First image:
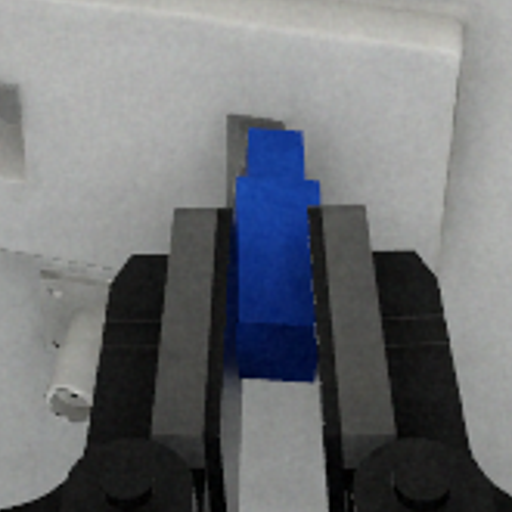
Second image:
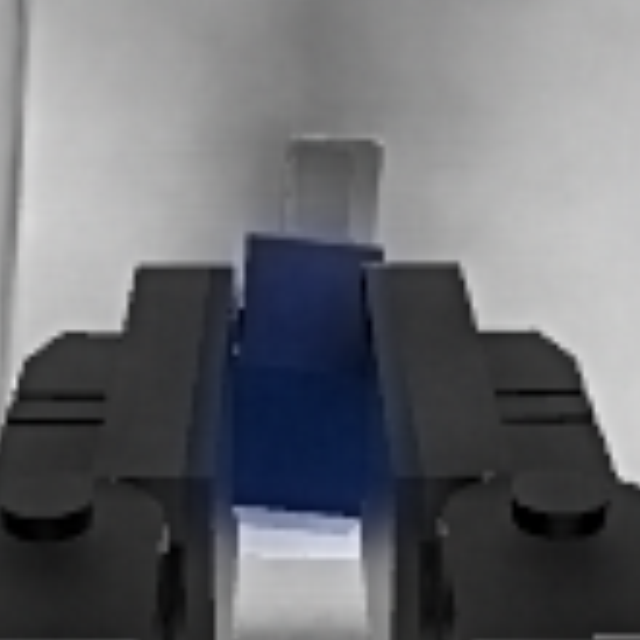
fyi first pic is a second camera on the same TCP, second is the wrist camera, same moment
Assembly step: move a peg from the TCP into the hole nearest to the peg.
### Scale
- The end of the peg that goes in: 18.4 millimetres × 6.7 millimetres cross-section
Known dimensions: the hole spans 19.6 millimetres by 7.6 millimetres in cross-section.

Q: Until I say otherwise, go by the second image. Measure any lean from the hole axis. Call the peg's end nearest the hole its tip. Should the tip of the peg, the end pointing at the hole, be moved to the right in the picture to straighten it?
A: No

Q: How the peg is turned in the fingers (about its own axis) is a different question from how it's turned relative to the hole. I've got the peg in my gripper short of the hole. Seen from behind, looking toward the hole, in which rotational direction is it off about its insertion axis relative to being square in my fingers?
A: Clockwise

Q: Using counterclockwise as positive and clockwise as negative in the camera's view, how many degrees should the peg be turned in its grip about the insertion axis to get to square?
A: +7°

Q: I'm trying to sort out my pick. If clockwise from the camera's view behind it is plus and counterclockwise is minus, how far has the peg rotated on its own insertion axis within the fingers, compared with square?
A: 7°

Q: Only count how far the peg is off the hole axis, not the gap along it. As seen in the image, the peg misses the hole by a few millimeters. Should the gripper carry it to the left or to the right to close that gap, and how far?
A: To the right, 3.6 mm

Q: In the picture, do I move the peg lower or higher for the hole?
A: Move it higher in the picture.

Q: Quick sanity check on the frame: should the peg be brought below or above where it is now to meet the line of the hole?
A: Above

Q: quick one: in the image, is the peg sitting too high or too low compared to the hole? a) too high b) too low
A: b
